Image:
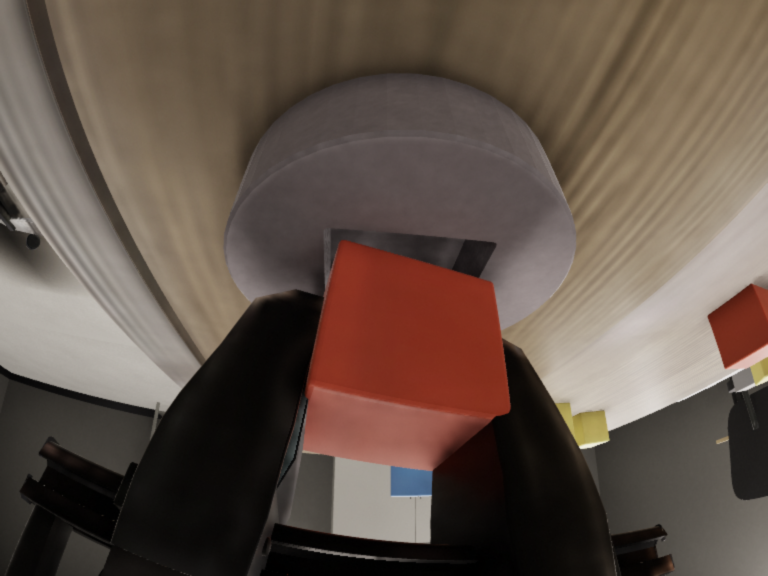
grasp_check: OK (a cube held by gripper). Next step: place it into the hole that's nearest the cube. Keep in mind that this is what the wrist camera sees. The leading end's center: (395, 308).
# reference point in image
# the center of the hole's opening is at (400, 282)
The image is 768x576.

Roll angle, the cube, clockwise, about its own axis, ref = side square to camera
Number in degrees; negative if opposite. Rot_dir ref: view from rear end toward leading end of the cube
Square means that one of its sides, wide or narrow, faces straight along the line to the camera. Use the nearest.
16

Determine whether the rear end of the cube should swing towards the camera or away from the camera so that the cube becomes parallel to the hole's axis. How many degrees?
10° away
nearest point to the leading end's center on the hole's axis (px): (401, 304)

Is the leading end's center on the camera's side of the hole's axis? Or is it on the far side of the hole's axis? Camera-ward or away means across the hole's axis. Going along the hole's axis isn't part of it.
far side

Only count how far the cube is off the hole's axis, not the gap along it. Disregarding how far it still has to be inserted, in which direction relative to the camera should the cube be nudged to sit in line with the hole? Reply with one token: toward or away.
toward

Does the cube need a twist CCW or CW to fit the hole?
It needs a 10° twist CCW.

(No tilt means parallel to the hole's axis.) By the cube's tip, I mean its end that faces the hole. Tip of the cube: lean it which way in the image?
Left

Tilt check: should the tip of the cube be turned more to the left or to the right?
left
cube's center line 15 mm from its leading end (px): (391, 372)

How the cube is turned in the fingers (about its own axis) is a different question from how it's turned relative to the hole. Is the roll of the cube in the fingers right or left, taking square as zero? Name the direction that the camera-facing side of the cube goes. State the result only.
right
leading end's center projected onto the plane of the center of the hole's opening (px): (395, 286)
